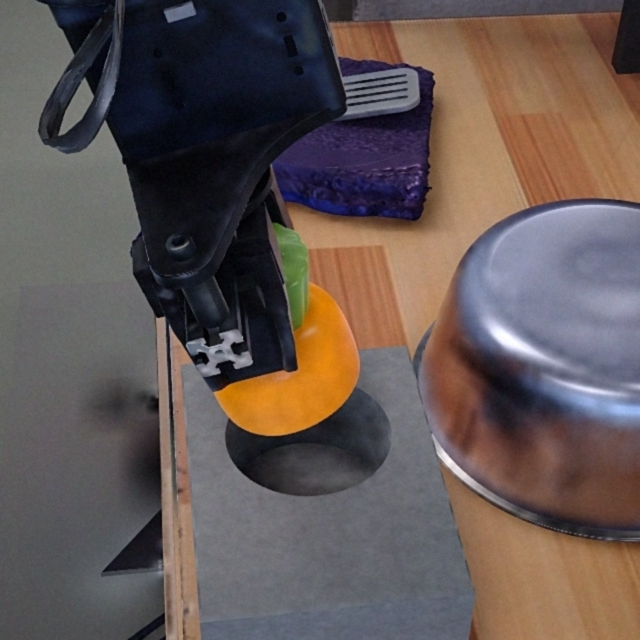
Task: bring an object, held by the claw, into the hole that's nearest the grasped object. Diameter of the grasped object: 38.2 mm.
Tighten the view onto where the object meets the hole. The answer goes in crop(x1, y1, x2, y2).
crop(140, 200, 520, 580)
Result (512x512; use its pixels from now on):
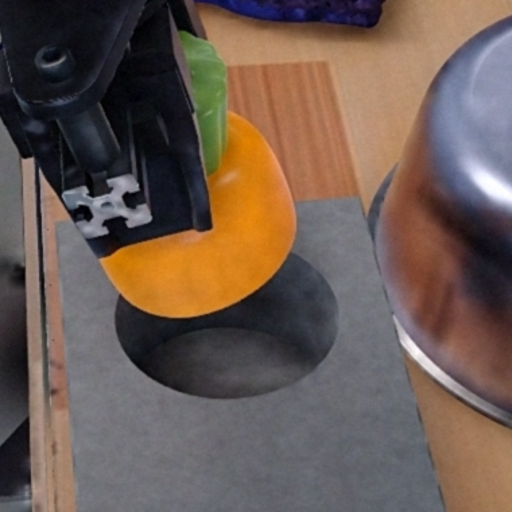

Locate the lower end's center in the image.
(202,242)

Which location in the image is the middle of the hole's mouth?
(227,314)

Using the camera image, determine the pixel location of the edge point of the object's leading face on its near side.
(204,318)

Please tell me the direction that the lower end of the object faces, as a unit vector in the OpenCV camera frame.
[0.26, 0.67, 0.70]

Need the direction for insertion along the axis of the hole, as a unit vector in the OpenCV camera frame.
[-0.01, 0.75, 0.66]

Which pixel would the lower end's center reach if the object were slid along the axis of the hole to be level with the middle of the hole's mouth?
(203,294)

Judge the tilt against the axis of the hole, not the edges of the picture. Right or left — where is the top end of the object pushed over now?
It is pushed over to the left.

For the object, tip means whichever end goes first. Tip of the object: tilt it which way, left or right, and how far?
15.8° to the left

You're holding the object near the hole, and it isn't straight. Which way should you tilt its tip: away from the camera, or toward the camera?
toward

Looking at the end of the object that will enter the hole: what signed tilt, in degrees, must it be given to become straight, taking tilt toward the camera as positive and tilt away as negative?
4.7°

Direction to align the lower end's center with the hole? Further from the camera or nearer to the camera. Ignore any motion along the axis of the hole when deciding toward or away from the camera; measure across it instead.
Nearer

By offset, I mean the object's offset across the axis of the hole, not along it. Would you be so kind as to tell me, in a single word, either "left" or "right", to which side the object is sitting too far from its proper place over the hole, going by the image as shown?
left

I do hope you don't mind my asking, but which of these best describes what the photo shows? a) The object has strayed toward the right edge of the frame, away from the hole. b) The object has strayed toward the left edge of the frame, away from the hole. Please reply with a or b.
b

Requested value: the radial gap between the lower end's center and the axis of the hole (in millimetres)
7.2
